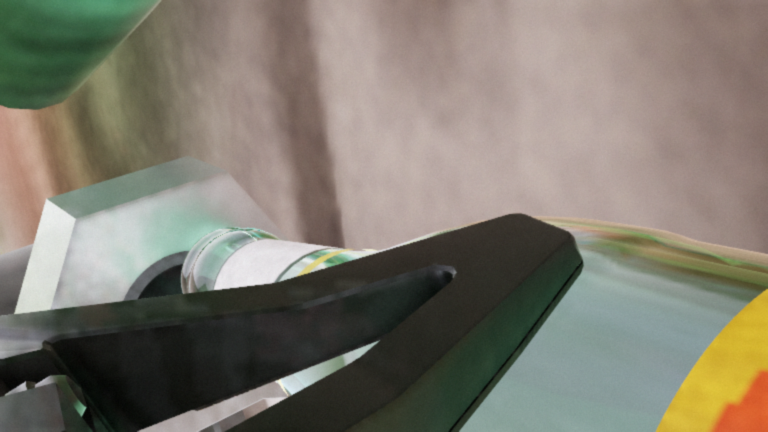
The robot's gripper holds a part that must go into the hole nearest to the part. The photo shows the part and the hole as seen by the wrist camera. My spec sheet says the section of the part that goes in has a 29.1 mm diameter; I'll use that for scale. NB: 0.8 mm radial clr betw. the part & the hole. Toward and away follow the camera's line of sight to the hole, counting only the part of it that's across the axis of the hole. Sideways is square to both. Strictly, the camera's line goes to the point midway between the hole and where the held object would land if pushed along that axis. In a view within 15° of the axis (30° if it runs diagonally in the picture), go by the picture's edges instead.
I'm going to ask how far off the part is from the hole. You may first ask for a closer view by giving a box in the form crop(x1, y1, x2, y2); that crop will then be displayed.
crop(70, 100, 380, 410)
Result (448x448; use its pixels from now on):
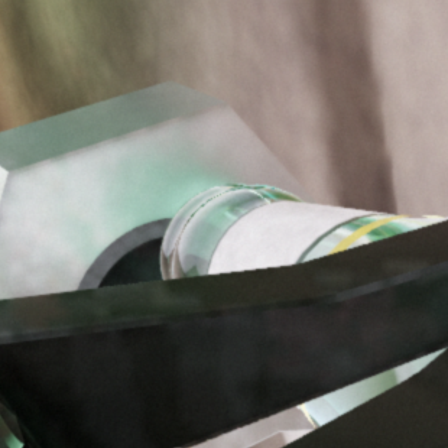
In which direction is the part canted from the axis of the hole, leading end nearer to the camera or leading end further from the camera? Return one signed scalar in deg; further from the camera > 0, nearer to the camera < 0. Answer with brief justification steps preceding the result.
Leading end at (223, 251)
10 mm back along its center line: (246, 262)
If it were straight, that would be at (248, 266)
The difference has a component of 4.4 px nearer to the camera
At about 4.61 px/mm, that's 4.4 / 4.61 = 1.0 mm
Its tail end leans asin(1.0 / 10) = 6° that way, so its leading end points further from the camera
Answer: 6
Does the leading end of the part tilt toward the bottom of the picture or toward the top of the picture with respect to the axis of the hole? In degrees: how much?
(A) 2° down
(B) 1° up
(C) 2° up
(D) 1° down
A
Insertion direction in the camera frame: [-0.61, -0.22, 0.76]
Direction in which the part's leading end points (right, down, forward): [-0.57, -0.14, 0.81]
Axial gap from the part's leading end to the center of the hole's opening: 6.5 mm
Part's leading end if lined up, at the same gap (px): (181, 324)
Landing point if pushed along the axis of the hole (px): (208, 242)
